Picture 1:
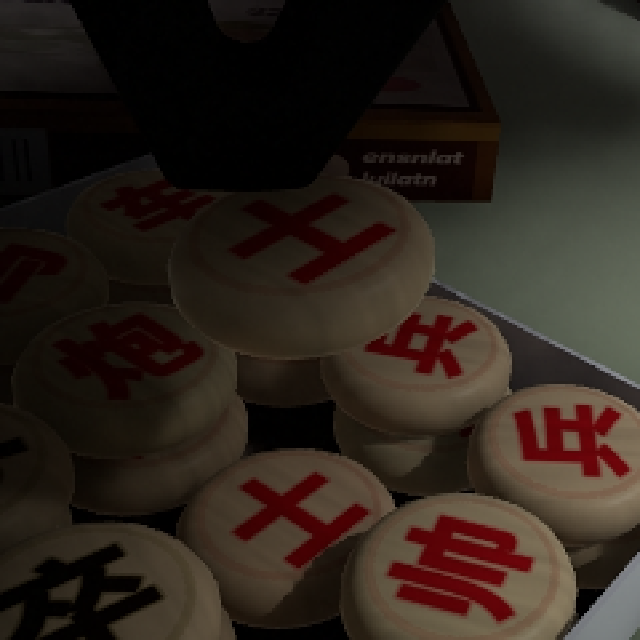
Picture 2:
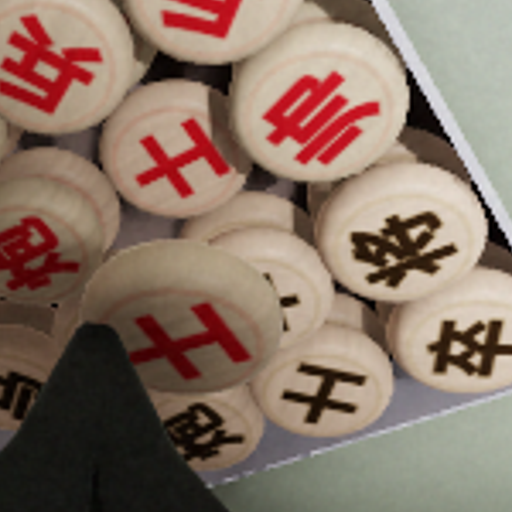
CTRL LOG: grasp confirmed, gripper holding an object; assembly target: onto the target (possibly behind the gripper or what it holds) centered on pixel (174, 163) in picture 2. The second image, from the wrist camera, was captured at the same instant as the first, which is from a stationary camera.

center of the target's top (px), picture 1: [291, 510]
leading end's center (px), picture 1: [309, 291]
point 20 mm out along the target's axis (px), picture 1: [294, 386]
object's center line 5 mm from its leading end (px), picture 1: [304, 253]
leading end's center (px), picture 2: [181, 297]
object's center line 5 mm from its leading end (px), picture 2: [179, 326]
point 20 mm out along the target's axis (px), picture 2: [168, 234]
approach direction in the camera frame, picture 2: [0.15, -0.55, 0.82]
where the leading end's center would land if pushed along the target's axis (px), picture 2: [189, 159]
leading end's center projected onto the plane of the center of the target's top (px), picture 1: [302, 523]

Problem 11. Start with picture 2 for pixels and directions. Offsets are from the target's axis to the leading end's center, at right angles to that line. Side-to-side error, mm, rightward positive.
2.5 mm

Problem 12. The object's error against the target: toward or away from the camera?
Toward

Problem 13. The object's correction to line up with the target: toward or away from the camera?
Away

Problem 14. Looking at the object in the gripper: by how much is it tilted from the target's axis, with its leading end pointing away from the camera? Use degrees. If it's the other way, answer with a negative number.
-7.7

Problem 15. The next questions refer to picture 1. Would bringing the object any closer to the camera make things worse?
Yes

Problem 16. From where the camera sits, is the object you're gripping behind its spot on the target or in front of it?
In front
